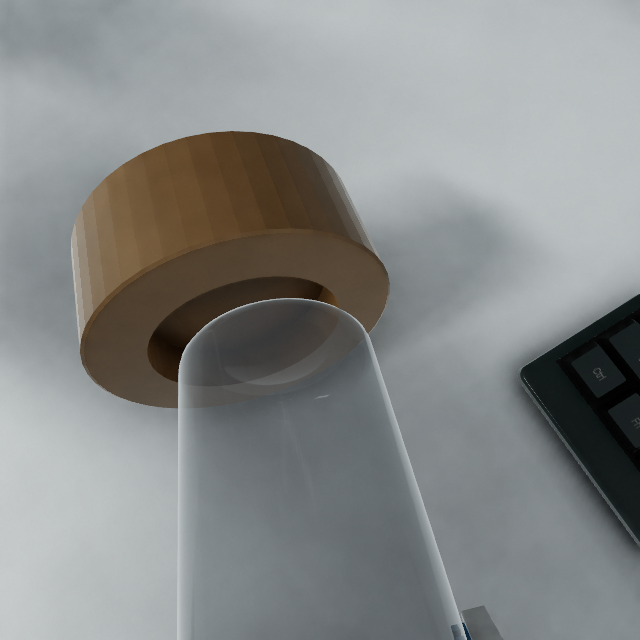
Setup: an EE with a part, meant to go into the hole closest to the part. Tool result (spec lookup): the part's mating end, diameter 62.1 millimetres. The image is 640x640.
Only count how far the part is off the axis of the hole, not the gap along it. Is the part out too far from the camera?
Yes
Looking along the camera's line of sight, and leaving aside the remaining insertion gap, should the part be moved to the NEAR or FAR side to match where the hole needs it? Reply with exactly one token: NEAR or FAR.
NEAR
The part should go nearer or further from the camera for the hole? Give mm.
Nearer, 4 mm.
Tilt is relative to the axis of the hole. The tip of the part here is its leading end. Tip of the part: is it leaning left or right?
Right.
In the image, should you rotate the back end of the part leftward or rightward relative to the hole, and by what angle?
Rightward, 7°
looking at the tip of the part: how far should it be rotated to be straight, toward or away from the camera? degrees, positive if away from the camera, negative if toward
-9°
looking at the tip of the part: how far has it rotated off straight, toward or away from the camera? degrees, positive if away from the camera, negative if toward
+9°
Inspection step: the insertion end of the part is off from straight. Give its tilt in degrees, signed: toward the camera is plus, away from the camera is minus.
-9°
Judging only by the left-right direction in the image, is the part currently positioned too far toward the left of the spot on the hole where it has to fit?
No
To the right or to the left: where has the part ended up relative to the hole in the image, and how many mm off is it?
To the right, 7 mm
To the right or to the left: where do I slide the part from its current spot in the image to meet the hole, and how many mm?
To the left, 7 mm
